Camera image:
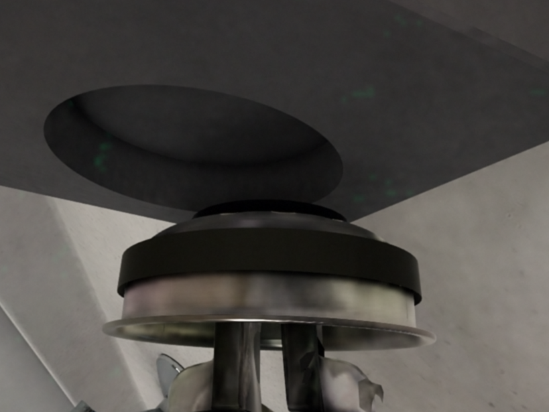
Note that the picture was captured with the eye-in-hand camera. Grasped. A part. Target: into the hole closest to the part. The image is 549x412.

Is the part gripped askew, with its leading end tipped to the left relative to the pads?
No
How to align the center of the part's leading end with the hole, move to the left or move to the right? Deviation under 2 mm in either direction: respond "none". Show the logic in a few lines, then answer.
Leading end at x=269, y=226, hole at x=196, y=166
Gap along the axis ≈ 14.0 mm
Pushed straight in, it lands at x=273, y=178
Its miss has a component of 78.1 px to the right
Scale that way ≈ 3.63 px/mm
Offset = 78.1 / 3.63 = 21.5 mm
So: Left
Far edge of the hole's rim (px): x=199, y=212
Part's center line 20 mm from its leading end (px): x=267, y=299
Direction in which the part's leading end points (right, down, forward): [0.03, -0.96, 0.27]
